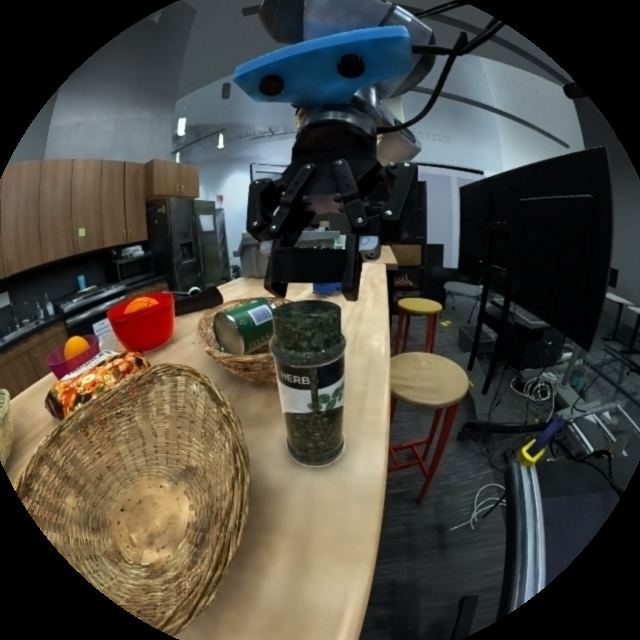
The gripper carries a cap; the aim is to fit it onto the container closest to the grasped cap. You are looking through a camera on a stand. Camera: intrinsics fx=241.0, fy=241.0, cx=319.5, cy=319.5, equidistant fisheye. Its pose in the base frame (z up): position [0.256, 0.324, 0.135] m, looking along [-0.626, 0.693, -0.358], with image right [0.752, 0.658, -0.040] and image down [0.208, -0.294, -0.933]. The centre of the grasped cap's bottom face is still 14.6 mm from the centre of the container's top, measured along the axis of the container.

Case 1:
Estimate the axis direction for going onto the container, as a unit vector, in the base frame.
[0.00, 0.00, -1.00]
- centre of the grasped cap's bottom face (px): (309, 280)
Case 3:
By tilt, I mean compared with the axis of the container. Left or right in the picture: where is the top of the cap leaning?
Right
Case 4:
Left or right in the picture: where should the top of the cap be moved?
Left
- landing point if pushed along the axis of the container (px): (311, 302)
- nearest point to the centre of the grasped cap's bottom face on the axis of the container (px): (304, 285)
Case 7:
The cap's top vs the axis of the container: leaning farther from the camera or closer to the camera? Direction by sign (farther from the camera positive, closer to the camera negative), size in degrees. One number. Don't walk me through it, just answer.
8
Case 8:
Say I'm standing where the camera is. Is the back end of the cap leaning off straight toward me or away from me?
Away
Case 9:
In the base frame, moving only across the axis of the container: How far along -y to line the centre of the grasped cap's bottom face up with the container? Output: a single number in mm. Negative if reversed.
12.3
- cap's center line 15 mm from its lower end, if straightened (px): (308, 257)
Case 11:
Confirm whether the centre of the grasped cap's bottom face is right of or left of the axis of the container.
right
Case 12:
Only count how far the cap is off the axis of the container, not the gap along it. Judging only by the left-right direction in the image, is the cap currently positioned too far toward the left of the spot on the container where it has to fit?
No
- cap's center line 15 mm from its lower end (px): (310, 256)
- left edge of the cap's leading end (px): (270, 280)
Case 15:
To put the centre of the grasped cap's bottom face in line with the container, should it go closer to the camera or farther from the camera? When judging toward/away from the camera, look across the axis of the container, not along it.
closer
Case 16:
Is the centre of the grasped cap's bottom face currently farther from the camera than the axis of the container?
yes
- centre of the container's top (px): (306, 309)
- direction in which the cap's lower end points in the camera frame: [-0.01, 0.98, 0.22]
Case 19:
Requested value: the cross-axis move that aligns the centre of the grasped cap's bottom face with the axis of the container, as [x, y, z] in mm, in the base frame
[7.7, -12.3, 0.0]
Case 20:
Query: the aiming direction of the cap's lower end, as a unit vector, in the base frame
[0.06, -0.14, -0.99]
